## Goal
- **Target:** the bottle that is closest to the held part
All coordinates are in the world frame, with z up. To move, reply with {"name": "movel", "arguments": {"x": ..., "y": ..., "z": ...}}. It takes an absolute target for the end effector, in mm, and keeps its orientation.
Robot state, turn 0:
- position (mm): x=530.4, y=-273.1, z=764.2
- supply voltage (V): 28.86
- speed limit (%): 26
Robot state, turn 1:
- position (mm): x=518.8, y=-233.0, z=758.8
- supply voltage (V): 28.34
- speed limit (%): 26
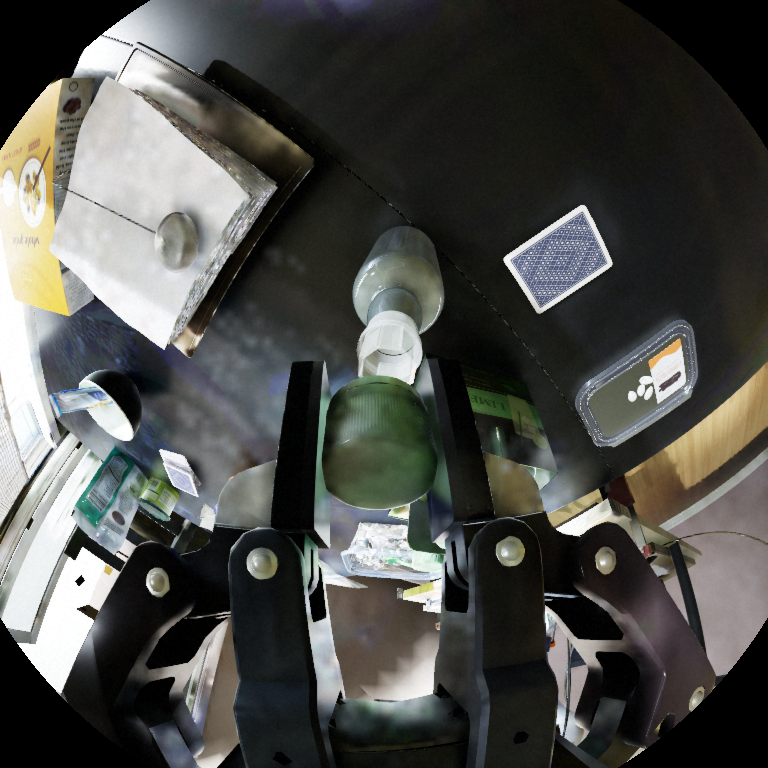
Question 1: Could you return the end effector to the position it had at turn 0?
{"name": "movel", "arguments": {"x": 530.4, "y": -273.1, "z": 764.2}}
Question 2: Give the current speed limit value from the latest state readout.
26%
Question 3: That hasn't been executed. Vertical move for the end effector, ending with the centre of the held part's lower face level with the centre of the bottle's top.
{"name": "movel", "arguments": {"x": 518.8, "y": -233.0, "z": 729.4}}
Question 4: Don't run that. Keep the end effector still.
{"name": "movel", "arguments": {"x": 518.8, "y": -233.0, "z": 758.8}}
